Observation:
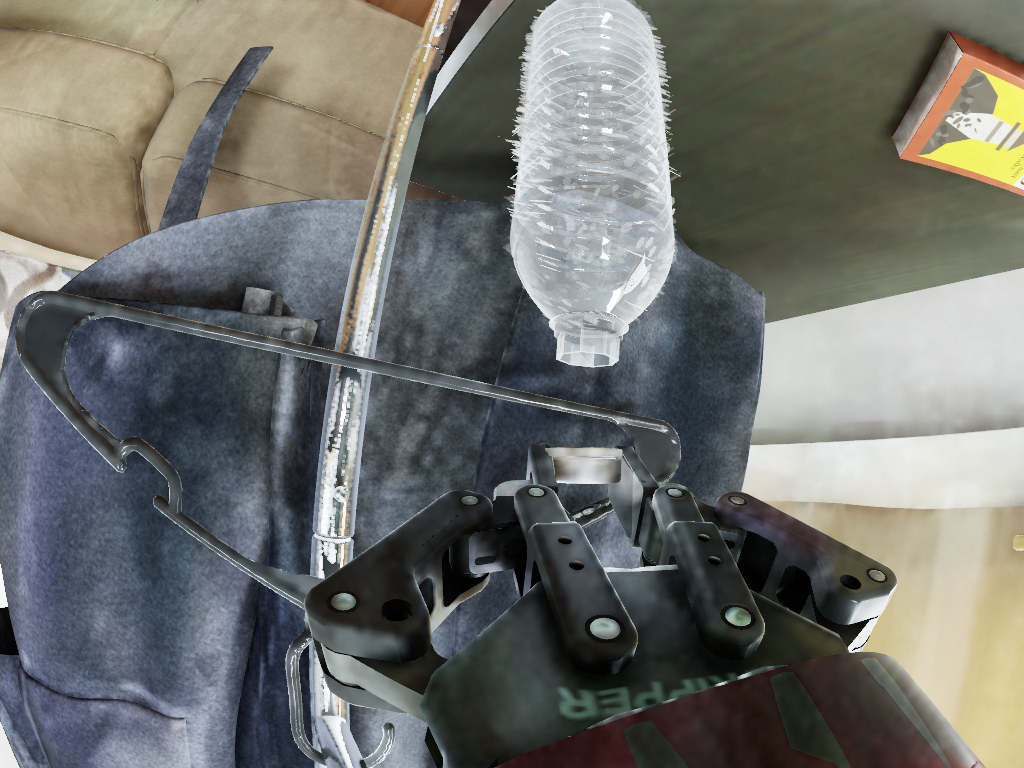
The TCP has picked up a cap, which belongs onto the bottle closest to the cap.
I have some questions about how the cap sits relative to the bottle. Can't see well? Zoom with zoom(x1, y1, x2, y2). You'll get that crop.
zoom(460, 310, 670, 520)
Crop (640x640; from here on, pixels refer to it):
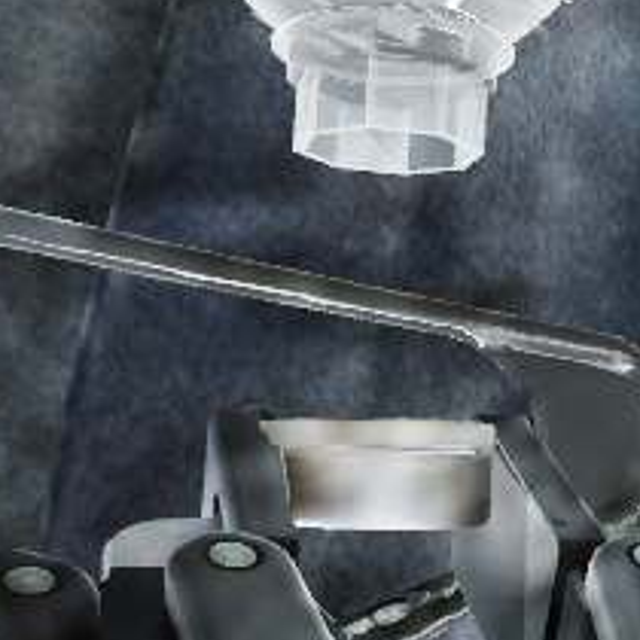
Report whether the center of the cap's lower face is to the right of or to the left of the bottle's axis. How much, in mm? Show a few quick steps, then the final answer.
Leading end at (374, 424), bottle at (387, 151)
Gap along the axis ≈ 32.1 mm
Pushed straight on, it lands at (392, 160)
Its miss has a component of 5.6 px to the right
Scale that way ≈ 8.3 px/mm
Offset = 5.6 / 8.3 = 0.7 mm
So: 0.7 mm right
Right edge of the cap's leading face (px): (494, 425)
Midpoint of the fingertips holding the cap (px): (360, 484)
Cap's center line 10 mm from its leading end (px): (372, 509)
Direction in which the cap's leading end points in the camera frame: [0.03, -0.98, 0.19]
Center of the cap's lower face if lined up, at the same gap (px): (368, 422)
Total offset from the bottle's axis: 4.5 mm
